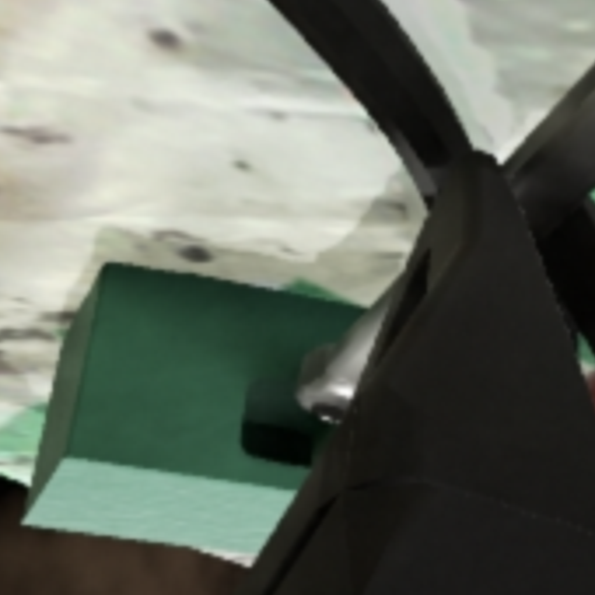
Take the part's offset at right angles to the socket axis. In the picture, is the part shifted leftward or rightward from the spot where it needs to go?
It's shifted rightward.

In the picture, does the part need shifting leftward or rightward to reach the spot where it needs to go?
It needs shifting leftward.

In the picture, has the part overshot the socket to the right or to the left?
It has overshot to the right.

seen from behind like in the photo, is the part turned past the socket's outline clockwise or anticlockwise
clockwise

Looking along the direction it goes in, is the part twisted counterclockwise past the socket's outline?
No.

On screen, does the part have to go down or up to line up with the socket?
Down

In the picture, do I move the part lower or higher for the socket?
Move it lower in the picture.
